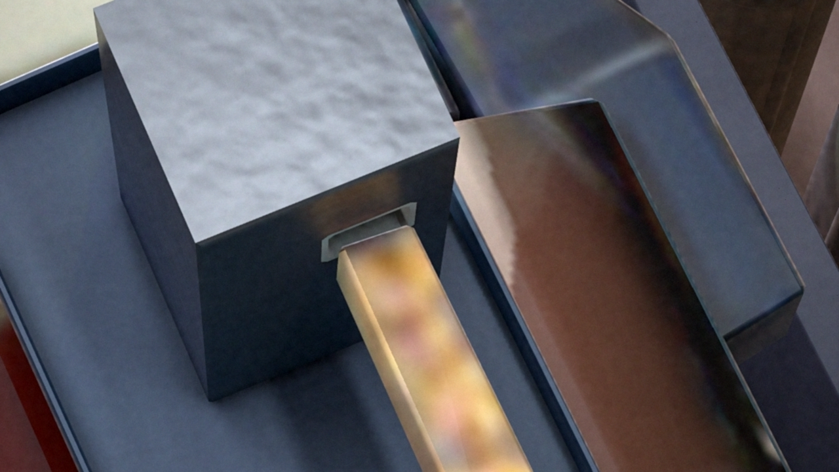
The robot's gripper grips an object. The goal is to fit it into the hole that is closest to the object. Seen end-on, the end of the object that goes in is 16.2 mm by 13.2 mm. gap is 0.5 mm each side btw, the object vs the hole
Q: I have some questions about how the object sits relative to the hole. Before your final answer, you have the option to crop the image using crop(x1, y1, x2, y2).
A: crop(170, 112, 530, 472)
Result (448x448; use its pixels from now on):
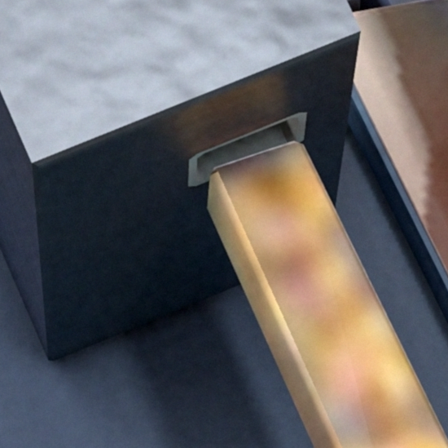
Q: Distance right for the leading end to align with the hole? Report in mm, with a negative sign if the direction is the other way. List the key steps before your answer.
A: Leading end at (252, 170), hole at (247, 149)
Gap along the axis ≈ 3.4 mm
Pushed straight in, it lands at (243, 150)
Its miss has a component of 3.7 px left
Scale that way ≈ 6.43 px/mm
Offset = 3.7 / 6.43 = 0.6 mm
Final answer: +0.6
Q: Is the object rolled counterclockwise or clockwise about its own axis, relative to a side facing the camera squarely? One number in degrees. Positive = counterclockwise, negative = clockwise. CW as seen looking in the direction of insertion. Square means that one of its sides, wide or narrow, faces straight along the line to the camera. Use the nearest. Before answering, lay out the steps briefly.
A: Across its leading end, its midline runs from (205, 185) to (298, 154)
Square to the camera, that would run from (206, 190) to (297, 149)
So it's rolled about 14° clockwise
Final answer: -14
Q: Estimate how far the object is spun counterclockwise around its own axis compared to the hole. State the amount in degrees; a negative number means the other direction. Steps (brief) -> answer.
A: Across its leading end, its midline runs from (205, 185) to (298, 154)
Matched to the hole, that would run from (205, 187) to (298, 152)
So it's rolled about 5° clockwise
Final answer: -5
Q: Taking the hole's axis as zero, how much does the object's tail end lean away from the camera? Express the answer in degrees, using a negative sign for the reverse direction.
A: -8
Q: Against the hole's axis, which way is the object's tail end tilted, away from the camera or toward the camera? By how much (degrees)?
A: 8° toward
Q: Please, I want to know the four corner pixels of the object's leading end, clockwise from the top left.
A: (207, 166), (300, 134), (295, 173), (204, 205)
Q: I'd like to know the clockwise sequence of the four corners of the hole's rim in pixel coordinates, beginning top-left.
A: (197, 156), (298, 114), (295, 143), (196, 183)
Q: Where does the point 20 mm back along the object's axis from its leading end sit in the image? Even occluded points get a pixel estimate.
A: (301, 278)
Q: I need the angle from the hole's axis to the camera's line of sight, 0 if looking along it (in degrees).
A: 74
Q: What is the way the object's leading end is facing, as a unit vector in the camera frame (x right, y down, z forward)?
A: [-0.39, -0.83, 0.40]
